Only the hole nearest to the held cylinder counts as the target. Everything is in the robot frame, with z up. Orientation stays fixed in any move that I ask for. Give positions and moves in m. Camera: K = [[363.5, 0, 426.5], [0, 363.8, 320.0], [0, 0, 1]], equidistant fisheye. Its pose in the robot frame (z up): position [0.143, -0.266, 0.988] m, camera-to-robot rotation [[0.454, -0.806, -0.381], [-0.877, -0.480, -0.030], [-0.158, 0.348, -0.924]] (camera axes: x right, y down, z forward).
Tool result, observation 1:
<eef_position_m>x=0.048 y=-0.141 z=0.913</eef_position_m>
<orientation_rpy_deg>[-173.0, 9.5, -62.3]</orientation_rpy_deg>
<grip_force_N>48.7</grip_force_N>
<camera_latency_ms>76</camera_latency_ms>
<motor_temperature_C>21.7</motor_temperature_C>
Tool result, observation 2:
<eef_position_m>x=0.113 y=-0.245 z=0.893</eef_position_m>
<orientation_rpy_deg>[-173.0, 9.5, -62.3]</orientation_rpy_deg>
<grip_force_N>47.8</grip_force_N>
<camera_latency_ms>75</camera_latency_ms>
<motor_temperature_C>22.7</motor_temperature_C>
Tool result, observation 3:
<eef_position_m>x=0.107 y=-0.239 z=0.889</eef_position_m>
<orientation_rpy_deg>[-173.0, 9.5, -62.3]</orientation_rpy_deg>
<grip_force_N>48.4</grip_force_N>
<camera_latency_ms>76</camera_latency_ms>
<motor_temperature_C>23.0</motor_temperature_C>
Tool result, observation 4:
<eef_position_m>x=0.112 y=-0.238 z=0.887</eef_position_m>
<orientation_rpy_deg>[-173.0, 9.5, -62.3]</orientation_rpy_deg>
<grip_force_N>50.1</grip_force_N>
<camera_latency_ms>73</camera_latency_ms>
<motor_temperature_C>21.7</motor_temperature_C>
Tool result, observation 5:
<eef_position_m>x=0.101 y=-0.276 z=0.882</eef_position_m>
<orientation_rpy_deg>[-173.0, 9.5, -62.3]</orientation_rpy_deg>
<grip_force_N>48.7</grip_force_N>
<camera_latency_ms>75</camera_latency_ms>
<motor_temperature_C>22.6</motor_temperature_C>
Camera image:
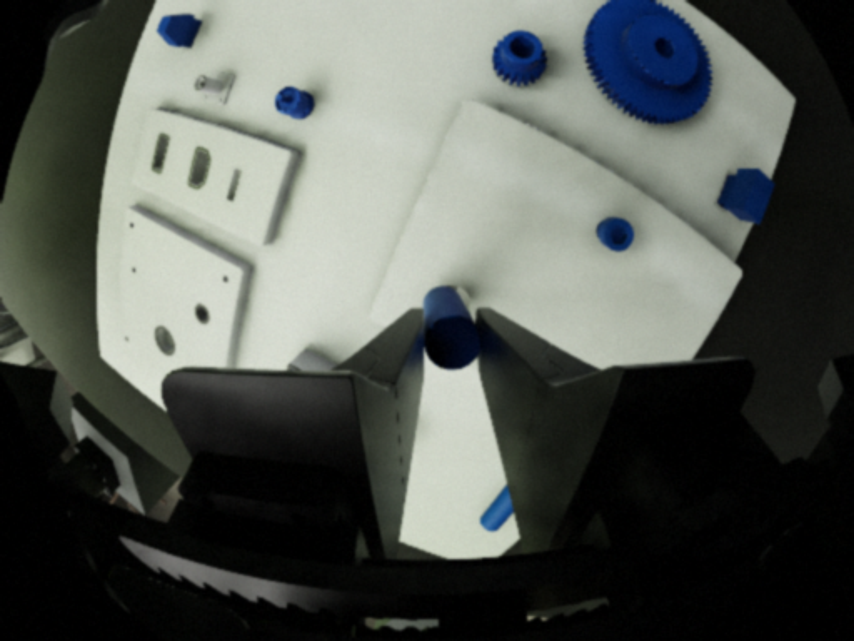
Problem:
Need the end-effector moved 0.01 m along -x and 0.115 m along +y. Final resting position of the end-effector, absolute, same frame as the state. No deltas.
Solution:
x=0.091 y=-0.161 z=0.882

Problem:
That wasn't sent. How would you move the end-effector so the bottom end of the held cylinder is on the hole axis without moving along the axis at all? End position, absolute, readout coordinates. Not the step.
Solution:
x=0.100 y=-0.280 z=0.882
